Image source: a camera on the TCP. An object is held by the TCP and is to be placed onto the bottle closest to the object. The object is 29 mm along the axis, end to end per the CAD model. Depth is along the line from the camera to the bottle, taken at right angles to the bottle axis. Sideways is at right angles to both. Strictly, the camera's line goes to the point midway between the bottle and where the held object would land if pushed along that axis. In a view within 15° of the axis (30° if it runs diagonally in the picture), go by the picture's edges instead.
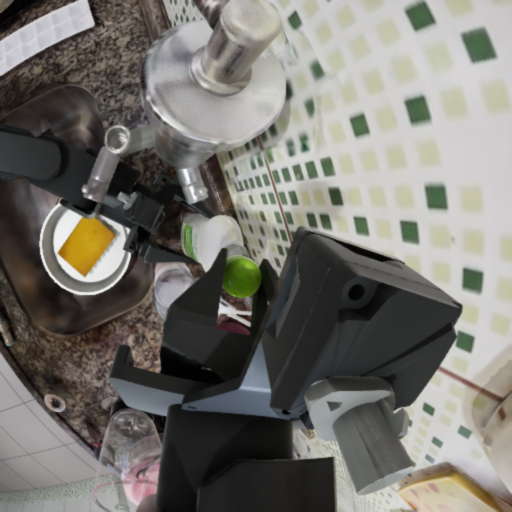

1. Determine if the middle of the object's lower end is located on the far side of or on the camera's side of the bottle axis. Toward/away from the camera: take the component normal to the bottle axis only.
camera's side
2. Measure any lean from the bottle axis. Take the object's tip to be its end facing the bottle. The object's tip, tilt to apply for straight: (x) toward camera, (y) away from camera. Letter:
x
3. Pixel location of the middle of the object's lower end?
[237, 273]
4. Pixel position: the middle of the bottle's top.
[238, 256]
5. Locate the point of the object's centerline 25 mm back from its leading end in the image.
[242, 278]
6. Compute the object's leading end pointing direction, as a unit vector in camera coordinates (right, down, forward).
[-0.19, -0.07, 0.98]
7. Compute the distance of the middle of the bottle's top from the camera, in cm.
22.4 cm
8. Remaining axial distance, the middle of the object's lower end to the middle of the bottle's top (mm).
41.2 mm
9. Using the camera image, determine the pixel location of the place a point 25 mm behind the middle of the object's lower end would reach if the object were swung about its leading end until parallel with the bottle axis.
[250, 282]
